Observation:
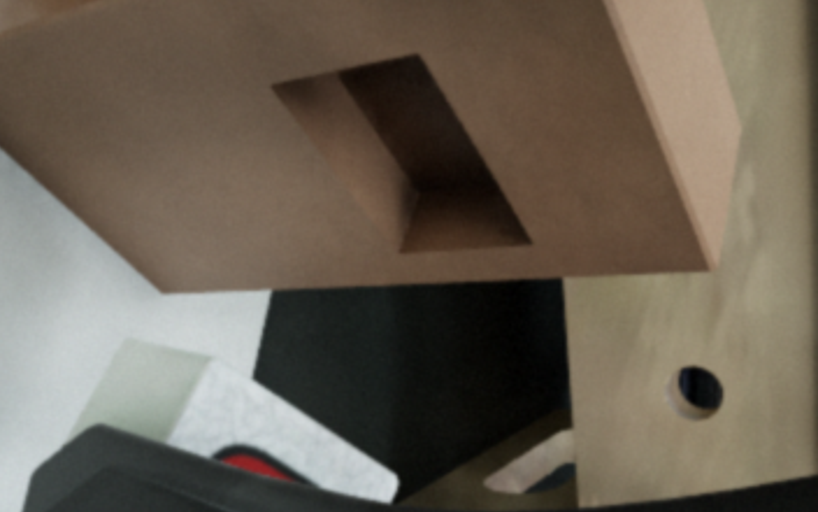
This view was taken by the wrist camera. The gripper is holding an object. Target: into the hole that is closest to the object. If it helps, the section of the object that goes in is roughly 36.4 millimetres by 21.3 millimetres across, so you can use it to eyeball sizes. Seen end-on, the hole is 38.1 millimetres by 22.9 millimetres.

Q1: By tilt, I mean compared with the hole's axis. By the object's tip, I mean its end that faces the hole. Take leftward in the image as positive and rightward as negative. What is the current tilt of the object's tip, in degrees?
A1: -7°

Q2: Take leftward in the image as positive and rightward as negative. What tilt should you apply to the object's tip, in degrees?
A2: 7°

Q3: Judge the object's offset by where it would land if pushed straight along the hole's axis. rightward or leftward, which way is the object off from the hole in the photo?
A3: leftward

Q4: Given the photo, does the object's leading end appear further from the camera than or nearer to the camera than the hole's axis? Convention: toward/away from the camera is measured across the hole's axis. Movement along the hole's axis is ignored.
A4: Further

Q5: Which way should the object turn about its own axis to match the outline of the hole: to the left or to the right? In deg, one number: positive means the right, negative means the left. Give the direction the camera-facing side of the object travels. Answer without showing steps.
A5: 9

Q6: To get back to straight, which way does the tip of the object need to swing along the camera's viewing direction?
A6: Away from the camera

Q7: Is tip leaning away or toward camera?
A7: toward

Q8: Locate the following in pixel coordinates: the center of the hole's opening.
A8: [407, 168]

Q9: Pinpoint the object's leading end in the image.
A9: [266, 406]

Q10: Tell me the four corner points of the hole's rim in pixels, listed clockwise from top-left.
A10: [267, 85], [419, 53], [534, 245], [397, 253]

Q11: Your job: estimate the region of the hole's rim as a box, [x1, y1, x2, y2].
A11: [267, 53, 534, 253]

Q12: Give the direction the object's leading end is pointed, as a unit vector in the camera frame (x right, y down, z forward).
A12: [0.44, -0.87, 0.21]

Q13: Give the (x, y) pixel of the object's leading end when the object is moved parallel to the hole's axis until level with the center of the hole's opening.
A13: [346, 192]

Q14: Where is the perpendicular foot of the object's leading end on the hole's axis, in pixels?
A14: [328, 397]

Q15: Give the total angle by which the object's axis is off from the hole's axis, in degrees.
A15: 13°
